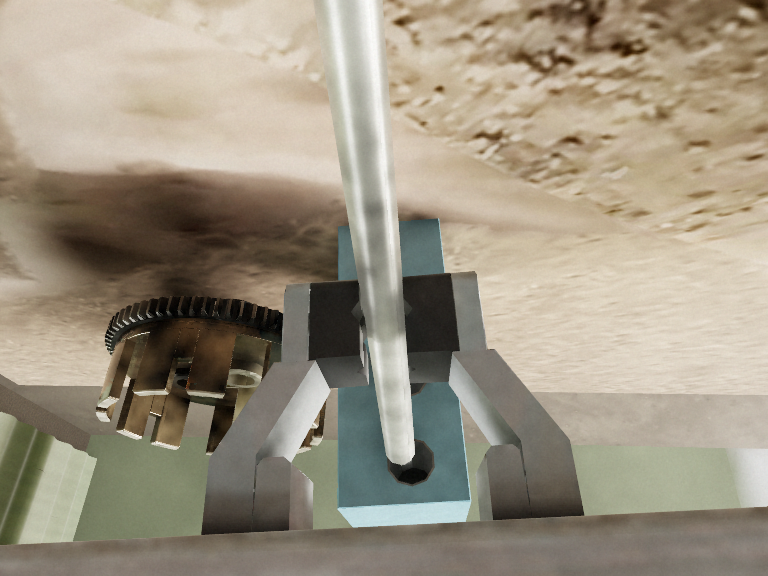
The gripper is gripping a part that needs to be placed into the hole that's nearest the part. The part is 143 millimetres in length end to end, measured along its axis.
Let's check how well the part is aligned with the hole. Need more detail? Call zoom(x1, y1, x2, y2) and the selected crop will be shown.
zoom(310, 360, 460, 510)
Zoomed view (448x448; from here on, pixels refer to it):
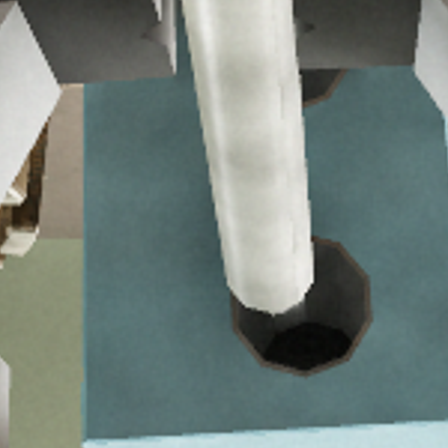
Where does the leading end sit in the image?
[270, 270]
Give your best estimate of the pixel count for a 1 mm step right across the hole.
9.2
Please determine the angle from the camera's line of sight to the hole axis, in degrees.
13.9°
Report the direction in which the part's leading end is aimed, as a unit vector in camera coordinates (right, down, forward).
[0.07, 0.66, 0.75]
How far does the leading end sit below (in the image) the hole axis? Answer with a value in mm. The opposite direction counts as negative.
1
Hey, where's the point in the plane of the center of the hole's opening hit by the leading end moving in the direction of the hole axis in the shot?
[277, 309]
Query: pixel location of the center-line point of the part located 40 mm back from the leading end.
[245, 56]
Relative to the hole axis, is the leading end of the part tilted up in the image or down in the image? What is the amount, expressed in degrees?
Down, 10.1°
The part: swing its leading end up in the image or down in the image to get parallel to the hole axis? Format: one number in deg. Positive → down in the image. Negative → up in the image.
-10.1
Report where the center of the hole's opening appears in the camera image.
[300, 303]
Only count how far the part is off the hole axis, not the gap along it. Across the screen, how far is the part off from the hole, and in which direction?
3 mm to the left
